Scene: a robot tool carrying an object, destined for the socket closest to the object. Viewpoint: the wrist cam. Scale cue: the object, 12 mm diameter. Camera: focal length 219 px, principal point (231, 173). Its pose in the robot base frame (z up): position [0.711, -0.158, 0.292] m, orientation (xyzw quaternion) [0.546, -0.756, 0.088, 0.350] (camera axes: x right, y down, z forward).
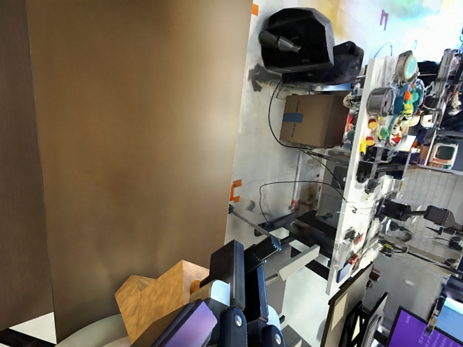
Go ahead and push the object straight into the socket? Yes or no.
Yes. It's lined up and straight, so push it straight in.
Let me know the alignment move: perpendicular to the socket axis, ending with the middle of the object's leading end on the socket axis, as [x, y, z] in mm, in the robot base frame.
[-1.2, -1.4, -0.5]
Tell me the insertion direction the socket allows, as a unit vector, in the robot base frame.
[-0.57, 0.65, -0.51]
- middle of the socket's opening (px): (200, 293)
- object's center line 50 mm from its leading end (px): (267, 248)
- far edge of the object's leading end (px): (211, 285)
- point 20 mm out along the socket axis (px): (222, 278)
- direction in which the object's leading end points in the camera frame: [-0.72, 0.62, 0.31]
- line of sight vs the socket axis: 50°
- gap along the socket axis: 7 mm
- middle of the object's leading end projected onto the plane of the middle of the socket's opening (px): (198, 294)
